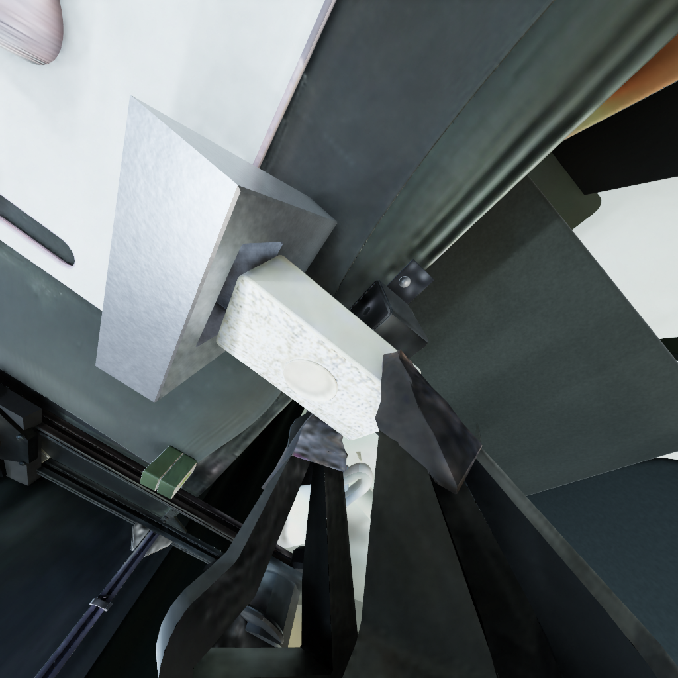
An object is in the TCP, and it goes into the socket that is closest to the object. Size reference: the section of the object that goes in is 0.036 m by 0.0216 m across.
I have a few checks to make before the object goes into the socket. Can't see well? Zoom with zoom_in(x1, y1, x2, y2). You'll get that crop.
zoom_in(100, 220, 410, 530)
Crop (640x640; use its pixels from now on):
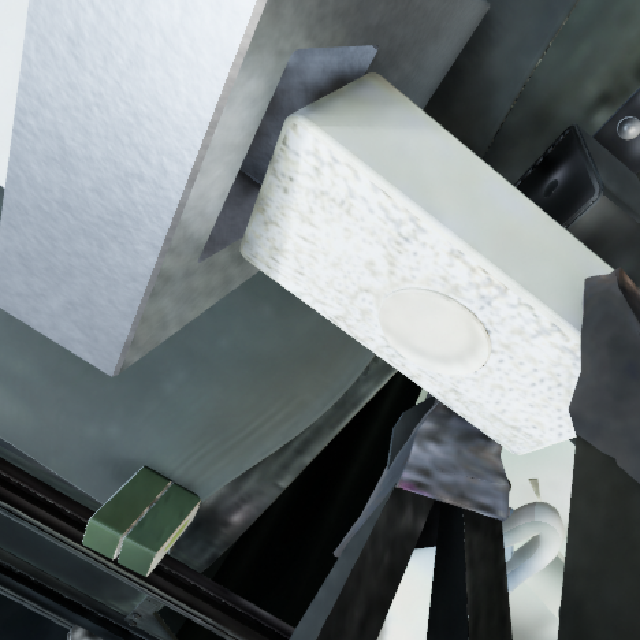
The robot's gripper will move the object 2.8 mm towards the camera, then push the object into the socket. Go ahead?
No. Roll the object 13° clockwise, as seen from its back end. Then make that move, and guide it straight in.
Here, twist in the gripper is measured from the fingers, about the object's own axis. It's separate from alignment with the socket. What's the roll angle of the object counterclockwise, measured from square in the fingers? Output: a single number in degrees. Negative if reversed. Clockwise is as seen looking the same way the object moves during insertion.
+1
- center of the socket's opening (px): x=291, y=151
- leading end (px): x=300, y=163
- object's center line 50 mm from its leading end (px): x=521, y=330
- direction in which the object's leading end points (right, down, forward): [-0.77, -0.61, -0.17]
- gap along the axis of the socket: 1.4 mm
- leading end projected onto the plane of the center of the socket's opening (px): x=293, y=157
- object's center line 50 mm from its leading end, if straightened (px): x=523, y=330
